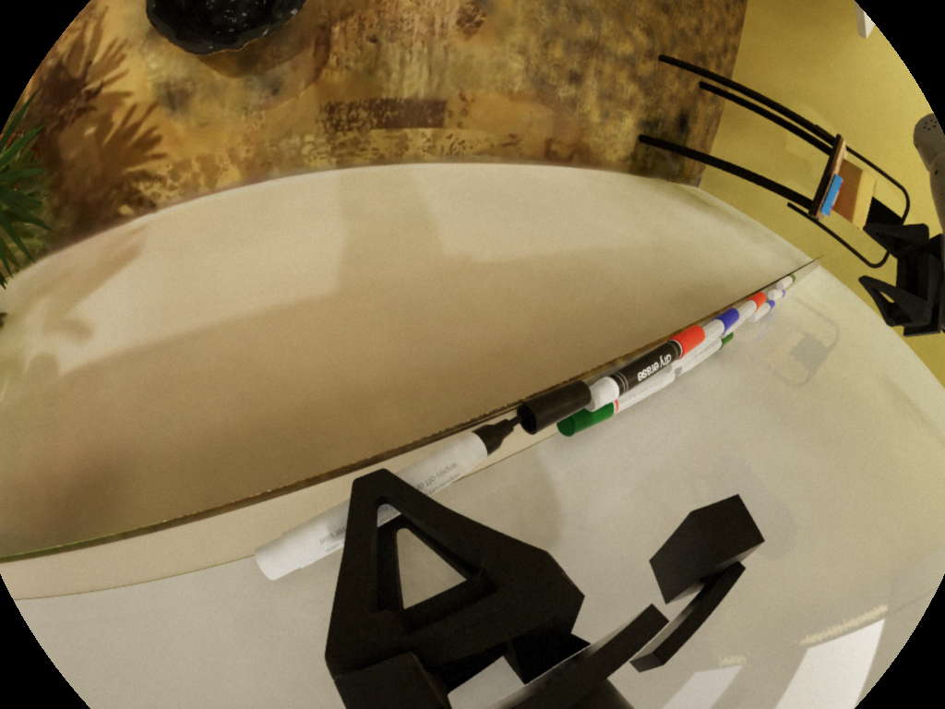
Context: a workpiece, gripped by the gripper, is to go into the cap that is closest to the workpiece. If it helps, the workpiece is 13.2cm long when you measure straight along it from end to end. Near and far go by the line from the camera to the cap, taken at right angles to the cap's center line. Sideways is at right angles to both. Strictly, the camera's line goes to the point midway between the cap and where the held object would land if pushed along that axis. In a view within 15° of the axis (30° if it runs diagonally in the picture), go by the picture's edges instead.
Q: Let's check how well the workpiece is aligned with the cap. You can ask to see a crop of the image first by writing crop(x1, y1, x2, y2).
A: crop(460, 370, 560, 470)
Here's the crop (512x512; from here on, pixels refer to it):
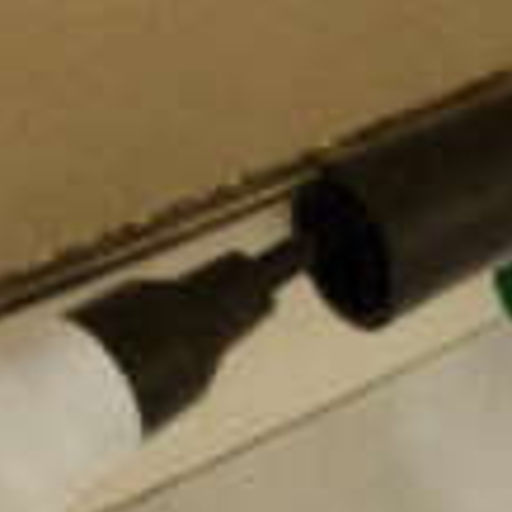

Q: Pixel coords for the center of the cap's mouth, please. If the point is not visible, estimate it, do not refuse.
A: (343, 247)

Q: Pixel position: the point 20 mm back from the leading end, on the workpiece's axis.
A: (151, 348)

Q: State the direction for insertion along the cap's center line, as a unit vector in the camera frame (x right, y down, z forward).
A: [0.85, -0.26, 0.45]

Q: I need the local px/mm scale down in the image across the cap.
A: 10.3

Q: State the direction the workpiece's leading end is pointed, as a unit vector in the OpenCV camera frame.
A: [0.78, -0.37, 0.50]

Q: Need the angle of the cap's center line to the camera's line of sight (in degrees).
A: 59

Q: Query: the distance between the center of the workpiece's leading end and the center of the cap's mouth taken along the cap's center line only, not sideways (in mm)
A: 4.9

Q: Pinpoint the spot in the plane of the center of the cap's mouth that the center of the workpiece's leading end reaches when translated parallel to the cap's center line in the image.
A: (351, 225)

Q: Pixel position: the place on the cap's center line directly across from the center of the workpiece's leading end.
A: (304, 265)

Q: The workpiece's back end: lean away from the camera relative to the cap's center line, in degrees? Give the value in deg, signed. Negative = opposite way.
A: -2

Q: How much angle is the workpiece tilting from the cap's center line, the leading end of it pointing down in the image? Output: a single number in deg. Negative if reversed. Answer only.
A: -8

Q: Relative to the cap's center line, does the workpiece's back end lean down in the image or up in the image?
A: Down

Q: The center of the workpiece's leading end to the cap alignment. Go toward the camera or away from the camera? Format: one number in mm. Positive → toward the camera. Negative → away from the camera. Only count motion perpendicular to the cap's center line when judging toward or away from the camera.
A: -2.9

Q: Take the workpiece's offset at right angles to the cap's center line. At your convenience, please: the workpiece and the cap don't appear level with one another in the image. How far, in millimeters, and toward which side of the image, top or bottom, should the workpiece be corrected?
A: Toward the bottom, 1.6 mm

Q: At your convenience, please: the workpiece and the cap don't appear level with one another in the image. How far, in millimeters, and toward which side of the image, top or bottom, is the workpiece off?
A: Toward the top, 1.6 mm
